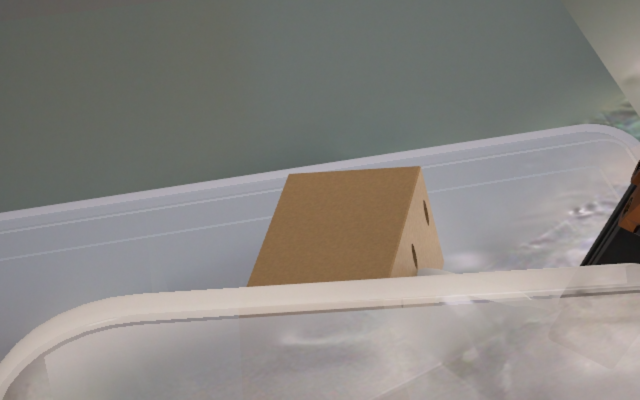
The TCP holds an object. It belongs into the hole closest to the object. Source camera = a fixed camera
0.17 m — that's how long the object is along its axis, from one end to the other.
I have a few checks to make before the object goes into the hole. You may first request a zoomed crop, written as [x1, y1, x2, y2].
[360, 220, 470, 330]
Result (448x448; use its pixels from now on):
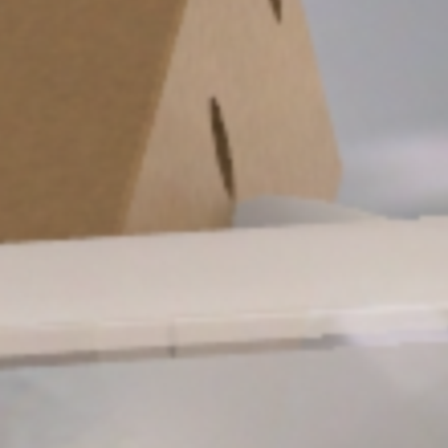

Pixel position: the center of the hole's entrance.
(222, 148)

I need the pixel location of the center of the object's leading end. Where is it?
(234, 216)

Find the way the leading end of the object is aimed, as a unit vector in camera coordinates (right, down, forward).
[-0.95, -0.24, 0.21]

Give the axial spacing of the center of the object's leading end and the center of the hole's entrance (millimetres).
0.4 mm

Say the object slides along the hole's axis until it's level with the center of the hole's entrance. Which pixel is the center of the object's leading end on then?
(229, 216)

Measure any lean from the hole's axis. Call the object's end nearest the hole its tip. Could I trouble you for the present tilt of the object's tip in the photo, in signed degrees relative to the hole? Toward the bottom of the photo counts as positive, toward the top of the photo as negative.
-16.5°

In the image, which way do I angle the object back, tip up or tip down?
Tip down

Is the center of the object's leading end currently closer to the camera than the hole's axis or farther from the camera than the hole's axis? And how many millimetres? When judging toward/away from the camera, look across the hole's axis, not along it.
Farther, 1.3 mm
